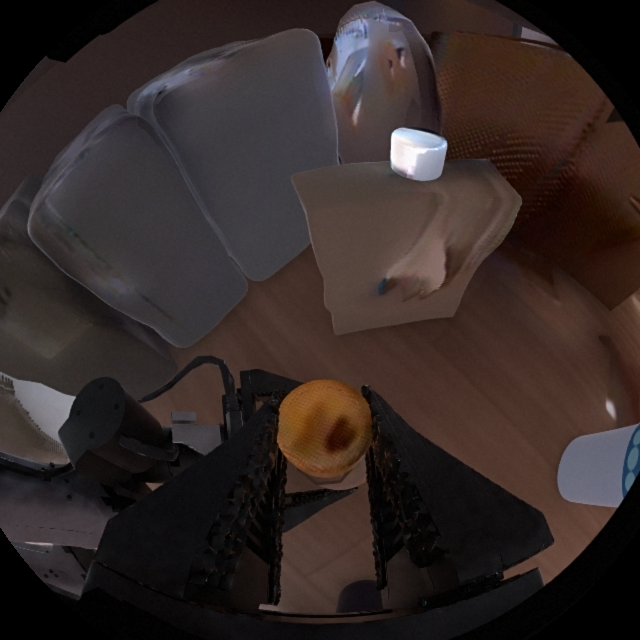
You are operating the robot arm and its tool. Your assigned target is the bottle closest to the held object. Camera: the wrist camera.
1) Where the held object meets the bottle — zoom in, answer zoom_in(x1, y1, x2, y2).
zoom_in(230, 350, 420, 540)
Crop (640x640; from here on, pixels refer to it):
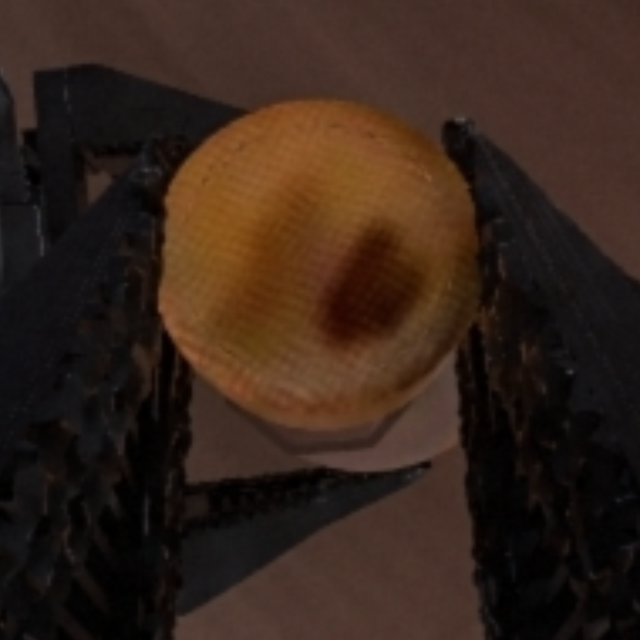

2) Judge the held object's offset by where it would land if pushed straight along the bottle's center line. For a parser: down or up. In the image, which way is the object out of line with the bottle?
up

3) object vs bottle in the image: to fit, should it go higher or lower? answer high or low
low

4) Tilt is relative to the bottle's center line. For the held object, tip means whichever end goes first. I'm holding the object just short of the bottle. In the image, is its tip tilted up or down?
Down

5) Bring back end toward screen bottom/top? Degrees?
Toward screen bottom, 13.6°

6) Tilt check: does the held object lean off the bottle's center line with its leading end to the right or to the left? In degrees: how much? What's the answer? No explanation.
Left, 5.7 degrees

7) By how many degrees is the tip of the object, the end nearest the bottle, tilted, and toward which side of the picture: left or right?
5.7° to the left

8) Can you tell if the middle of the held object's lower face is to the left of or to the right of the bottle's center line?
Right

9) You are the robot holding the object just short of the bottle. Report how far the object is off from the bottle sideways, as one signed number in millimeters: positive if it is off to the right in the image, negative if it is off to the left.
+1 mm
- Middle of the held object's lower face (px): (321, 291)
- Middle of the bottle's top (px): (320, 357)
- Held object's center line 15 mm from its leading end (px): (318, 258)
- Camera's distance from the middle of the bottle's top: 11.3 cm
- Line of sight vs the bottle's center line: 8.9 degrees
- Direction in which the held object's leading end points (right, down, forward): [0.04, 0.62, 0.79]

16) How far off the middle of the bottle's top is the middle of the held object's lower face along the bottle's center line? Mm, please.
Hard to tell when looking along the axis: about 3 to 15 mm. A side view would settle it.
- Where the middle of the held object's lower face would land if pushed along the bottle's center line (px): (331, 290)
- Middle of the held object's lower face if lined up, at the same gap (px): (308, 364)
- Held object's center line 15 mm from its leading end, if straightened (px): (302, 294)
